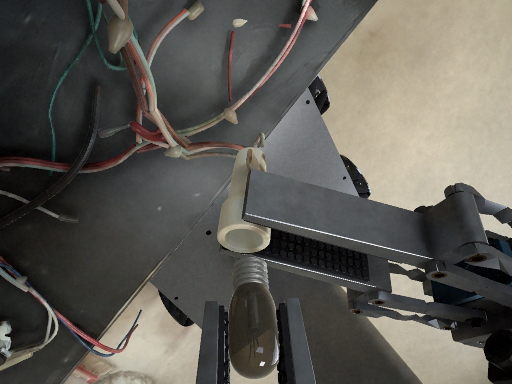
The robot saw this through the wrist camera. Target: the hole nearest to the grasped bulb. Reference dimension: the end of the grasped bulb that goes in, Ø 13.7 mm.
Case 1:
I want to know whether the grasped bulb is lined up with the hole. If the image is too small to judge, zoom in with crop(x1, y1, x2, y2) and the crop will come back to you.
crop(160, 174, 370, 384)
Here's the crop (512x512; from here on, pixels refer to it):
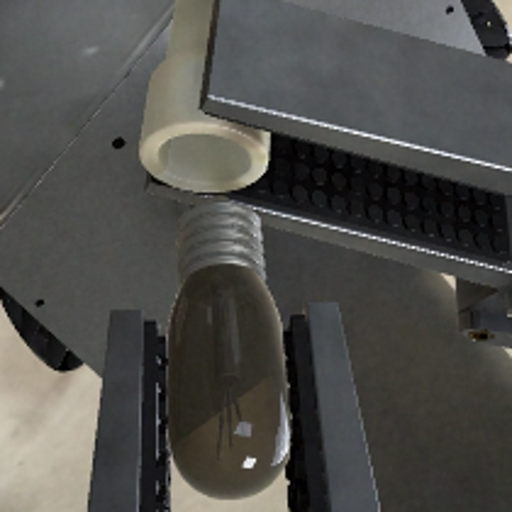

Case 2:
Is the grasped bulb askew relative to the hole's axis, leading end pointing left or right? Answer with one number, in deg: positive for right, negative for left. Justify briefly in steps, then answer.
Leading end at (217, 201)
30 mm back along its center line: (227, 376)
If it were straight, that would be at (202, 386)
The difference has a component of 22.7 px right
At about 7.04 px/mm, that's 22.7 / 7.04 = 3.2 mm
Its rear end leans asin(3.2 / 30) = 6° that way, so its leading end points left
Answer: -6

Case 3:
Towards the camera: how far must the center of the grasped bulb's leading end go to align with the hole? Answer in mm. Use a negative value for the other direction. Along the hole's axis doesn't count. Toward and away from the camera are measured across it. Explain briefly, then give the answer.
Leading end at (217, 201), hole at (203, 161)
Gap along the axis ≈ 4.6 mm
Pushed straight in, it lands at (219, 177)
Its miss has a component of 15.0 px away from the camera
Scale that way ≈ 3.15 px/mm
Offset = 15.0 / 3.15 = 4.8 mm
Answer: +4.8

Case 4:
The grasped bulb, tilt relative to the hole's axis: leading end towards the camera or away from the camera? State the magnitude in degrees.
Away, 8°

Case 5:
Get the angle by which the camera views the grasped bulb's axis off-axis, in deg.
53°

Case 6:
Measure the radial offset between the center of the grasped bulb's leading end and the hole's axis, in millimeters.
5.6 mm
